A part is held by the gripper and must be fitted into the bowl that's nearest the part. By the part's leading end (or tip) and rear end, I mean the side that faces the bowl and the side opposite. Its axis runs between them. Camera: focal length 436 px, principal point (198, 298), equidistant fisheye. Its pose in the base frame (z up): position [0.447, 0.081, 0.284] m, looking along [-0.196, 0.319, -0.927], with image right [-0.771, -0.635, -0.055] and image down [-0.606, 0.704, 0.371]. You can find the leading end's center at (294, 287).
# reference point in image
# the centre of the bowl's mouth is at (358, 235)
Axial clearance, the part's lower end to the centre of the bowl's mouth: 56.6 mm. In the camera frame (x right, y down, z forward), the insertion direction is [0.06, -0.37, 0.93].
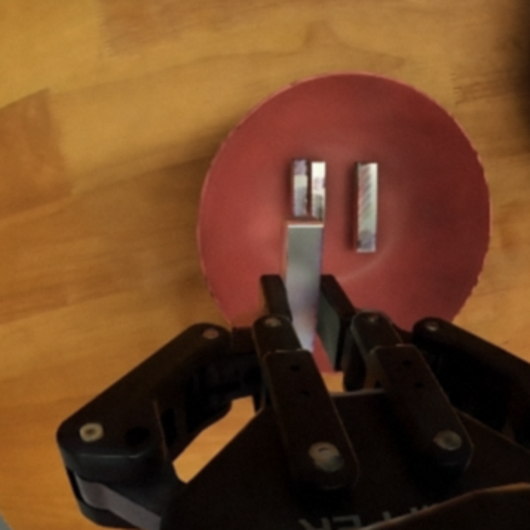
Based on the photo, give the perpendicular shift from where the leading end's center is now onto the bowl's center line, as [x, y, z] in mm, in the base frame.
[-27.2, -34.4, 0.0]
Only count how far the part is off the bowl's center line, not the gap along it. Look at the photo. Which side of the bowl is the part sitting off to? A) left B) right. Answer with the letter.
A
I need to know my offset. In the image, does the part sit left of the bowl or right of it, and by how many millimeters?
Left of it, 43 mm
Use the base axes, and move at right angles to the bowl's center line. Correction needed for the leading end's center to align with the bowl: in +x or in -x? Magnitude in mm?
-x, 27 mm
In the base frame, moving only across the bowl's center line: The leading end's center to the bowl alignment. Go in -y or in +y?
-y
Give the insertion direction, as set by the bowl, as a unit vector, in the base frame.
[0.00, 0.00, -1.00]
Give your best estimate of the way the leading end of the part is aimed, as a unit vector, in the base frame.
[0.03, 0.01, -1.00]
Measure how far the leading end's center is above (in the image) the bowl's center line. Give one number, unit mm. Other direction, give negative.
-9
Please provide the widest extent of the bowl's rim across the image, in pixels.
301 px
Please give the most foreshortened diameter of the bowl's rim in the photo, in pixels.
285 px
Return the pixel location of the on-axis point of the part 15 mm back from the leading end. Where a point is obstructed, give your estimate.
(301, 302)
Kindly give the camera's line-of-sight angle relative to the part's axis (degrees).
23°
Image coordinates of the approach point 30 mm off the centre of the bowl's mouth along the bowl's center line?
(377, 250)
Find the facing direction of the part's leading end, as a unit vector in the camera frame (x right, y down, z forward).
[0.03, -0.38, 0.93]
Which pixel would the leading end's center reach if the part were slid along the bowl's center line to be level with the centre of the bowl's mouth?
(277, 249)
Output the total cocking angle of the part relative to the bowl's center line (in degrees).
2°
